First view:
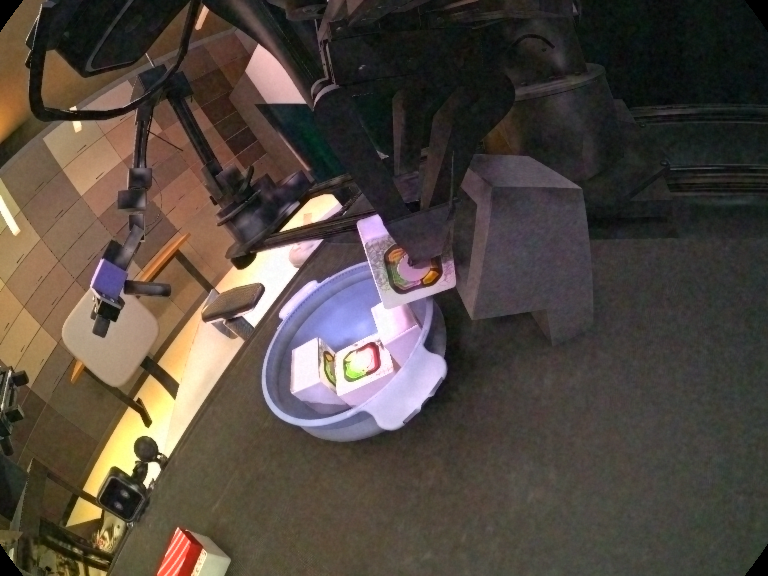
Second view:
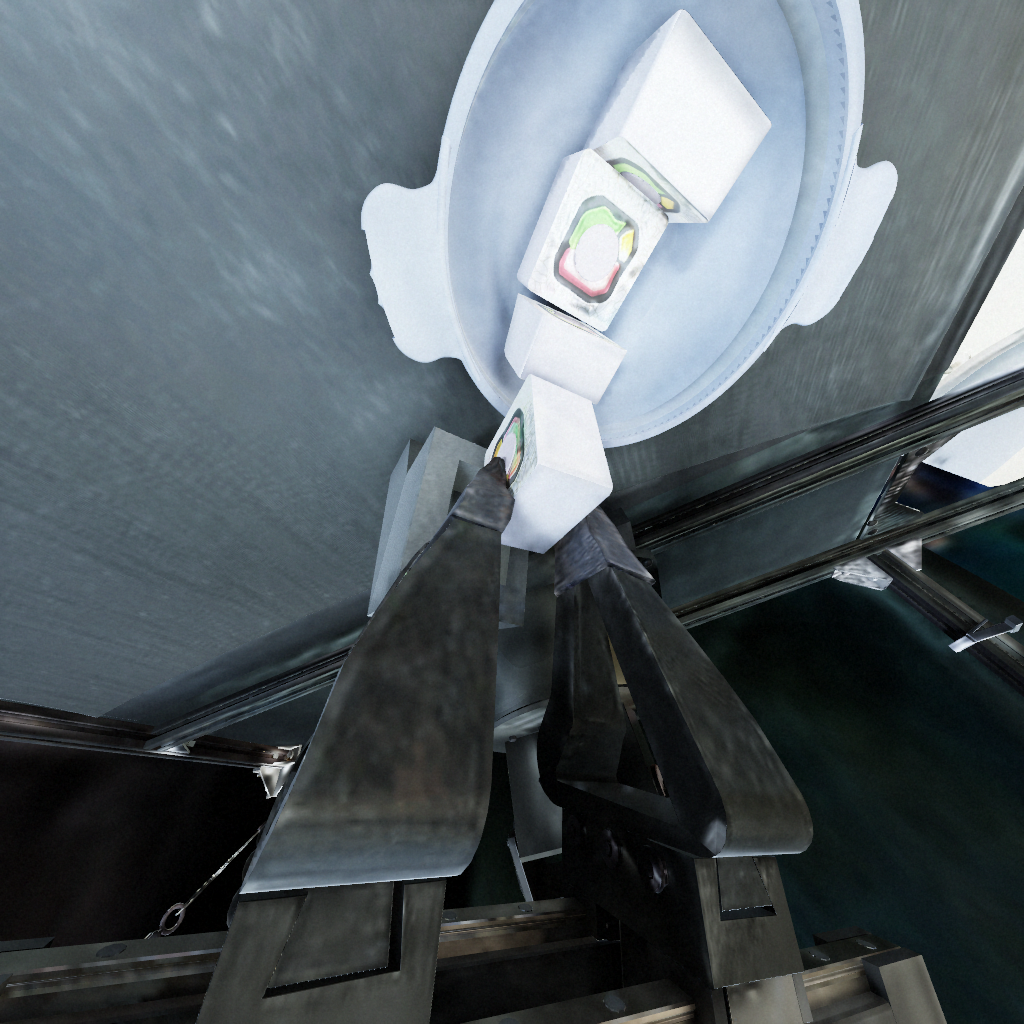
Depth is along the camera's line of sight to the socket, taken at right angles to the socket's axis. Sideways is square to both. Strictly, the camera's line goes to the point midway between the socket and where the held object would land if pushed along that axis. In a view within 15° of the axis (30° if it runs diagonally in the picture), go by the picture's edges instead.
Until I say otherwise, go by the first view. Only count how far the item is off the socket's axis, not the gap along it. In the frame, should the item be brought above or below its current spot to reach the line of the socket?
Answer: Above

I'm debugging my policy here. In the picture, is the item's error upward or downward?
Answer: Downward

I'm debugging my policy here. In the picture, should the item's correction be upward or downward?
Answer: Upward

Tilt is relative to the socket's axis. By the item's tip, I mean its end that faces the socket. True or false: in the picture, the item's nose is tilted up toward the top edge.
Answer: True

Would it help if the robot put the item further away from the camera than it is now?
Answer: No

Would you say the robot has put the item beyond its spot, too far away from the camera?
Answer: Yes

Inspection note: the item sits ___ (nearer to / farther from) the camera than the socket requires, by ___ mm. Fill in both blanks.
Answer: Farther from, 10.5 mm
